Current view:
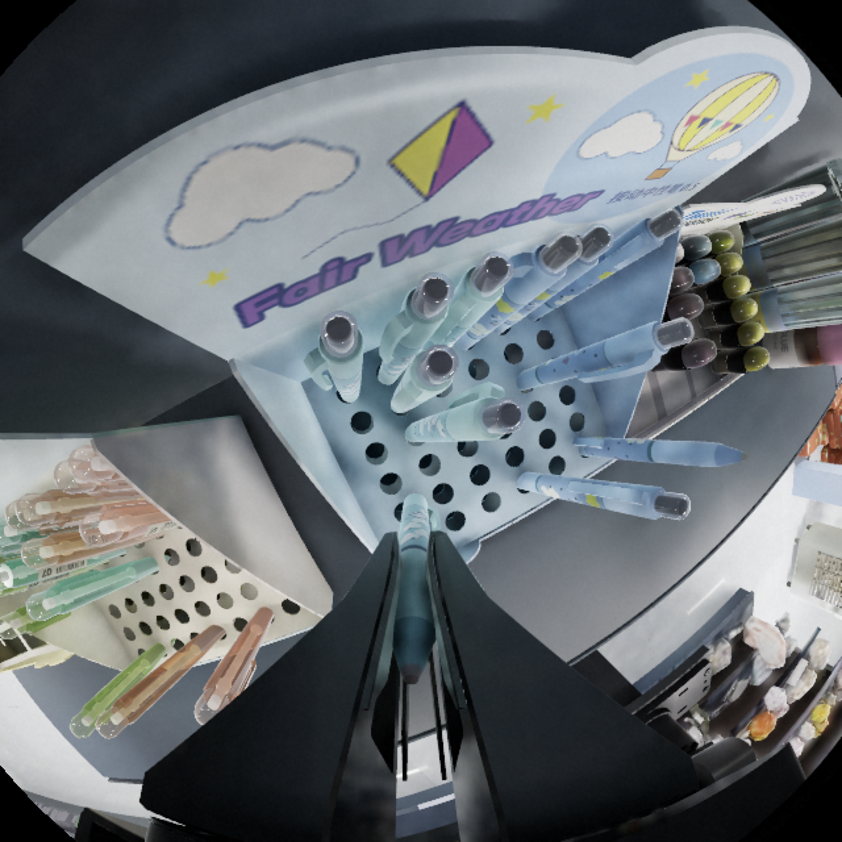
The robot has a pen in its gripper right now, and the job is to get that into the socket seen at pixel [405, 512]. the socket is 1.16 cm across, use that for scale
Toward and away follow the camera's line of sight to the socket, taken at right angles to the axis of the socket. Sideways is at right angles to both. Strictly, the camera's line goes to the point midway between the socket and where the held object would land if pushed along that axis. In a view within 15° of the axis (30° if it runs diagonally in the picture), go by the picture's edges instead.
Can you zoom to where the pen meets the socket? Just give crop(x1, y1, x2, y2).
crop(330, 430, 470, 570)
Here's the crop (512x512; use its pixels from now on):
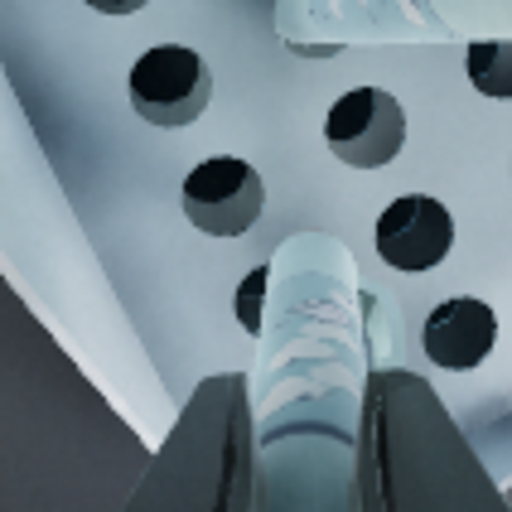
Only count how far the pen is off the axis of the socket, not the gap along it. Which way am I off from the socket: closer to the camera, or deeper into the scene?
Closer to the camera.
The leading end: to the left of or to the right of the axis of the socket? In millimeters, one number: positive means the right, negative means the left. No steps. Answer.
7.7
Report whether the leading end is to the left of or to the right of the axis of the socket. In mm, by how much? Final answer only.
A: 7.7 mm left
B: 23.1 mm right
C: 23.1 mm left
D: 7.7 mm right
D
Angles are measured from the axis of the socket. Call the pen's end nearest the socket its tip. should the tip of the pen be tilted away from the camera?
no
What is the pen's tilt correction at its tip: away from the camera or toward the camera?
The tip needs 6° toward the camera.
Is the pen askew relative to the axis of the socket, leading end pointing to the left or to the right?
right
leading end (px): (312, 253)
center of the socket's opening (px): (274, 302)
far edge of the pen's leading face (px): (324, 280)
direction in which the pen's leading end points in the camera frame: [-0.01, 0.00, 1.00]
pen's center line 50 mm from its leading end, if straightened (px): (379, 376)
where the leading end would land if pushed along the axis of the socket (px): (311, 250)
